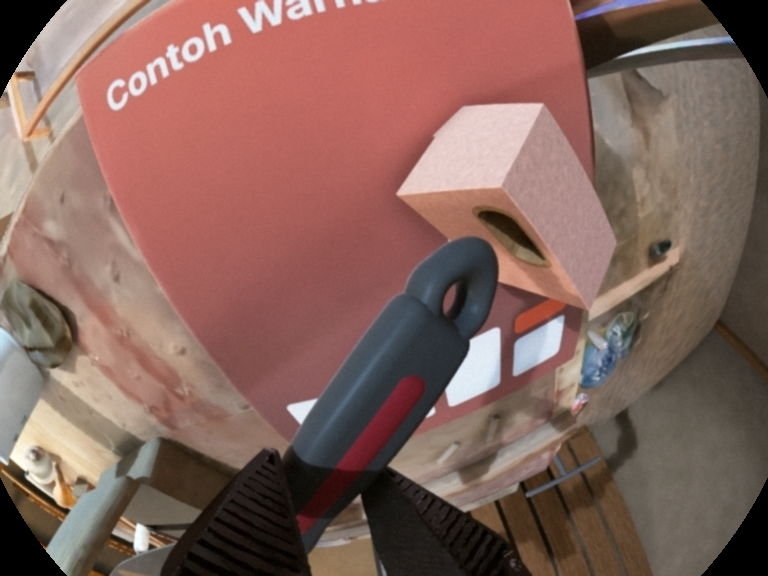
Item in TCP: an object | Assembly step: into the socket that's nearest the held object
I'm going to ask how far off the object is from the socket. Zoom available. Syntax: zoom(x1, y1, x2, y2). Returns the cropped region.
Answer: zoom(340, 120, 740, 520)
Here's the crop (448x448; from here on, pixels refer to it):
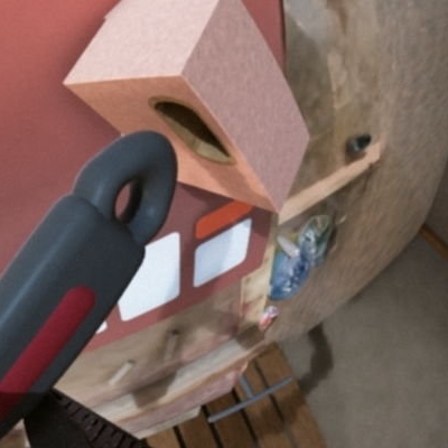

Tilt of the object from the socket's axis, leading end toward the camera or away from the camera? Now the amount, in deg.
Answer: away, 5 deg
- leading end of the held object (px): [162, 136]
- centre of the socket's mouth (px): [194, 133]
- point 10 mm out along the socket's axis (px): [177, 163]
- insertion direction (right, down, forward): [0.53, -0.85, 0.02]
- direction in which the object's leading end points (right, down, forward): [0.56, -0.82, 0.10]
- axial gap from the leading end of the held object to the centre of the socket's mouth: 5.8 mm
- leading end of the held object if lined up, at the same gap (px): [185, 150]
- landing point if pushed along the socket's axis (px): [172, 119]
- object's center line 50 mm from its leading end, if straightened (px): [63, 296]
